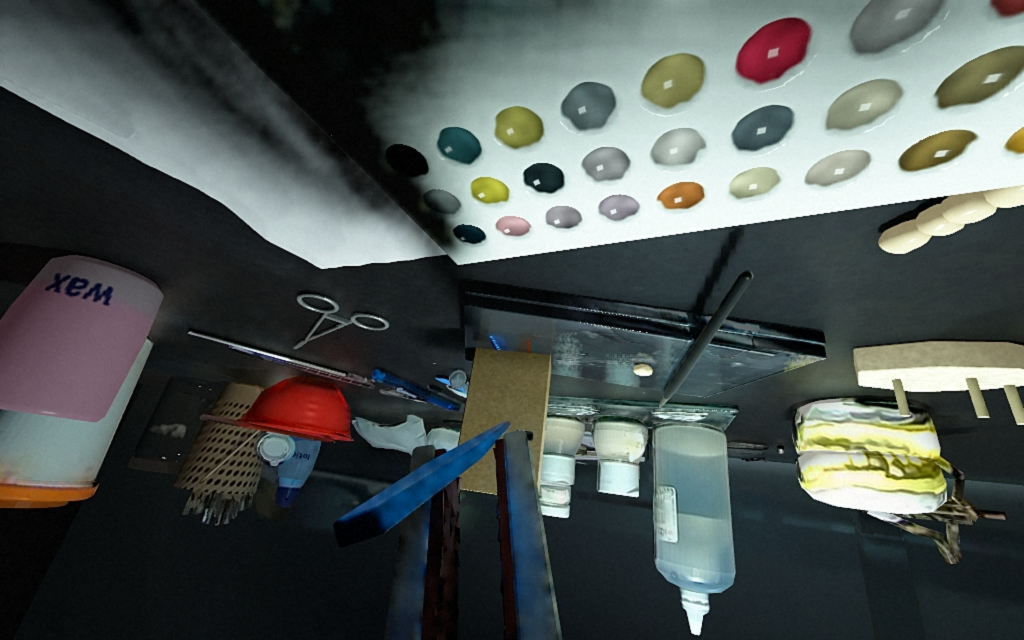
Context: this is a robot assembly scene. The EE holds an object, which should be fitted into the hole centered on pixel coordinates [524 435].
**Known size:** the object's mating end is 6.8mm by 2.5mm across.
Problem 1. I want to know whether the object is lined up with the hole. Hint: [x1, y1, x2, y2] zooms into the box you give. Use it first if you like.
[450, 380, 550, 480]
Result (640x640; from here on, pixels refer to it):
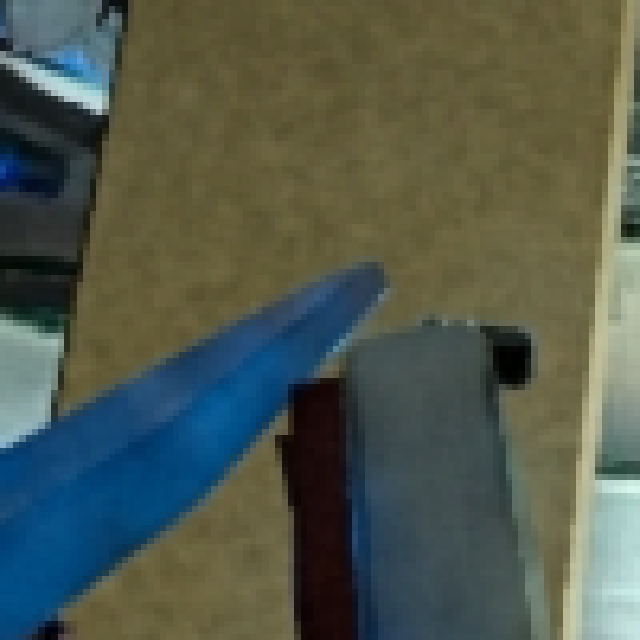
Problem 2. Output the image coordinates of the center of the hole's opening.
(473, 352)
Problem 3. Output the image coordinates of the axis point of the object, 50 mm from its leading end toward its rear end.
(241, 361)
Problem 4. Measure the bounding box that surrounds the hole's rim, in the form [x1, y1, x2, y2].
[415, 319, 532, 387]
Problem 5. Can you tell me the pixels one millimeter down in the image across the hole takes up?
14.2
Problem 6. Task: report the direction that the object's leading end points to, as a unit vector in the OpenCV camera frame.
[0.08, 0.20, 0.98]
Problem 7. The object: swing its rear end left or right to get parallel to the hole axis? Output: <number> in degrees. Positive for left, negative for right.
1
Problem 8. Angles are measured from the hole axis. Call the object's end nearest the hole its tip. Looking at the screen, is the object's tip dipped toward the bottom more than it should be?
No
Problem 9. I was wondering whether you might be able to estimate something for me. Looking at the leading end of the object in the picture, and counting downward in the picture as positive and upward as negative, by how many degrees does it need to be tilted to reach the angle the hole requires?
+12°
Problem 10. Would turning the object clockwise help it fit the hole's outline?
Yes.
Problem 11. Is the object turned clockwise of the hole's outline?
No.
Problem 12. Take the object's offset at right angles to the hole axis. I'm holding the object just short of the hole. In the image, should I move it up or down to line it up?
down
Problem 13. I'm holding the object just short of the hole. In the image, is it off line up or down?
up
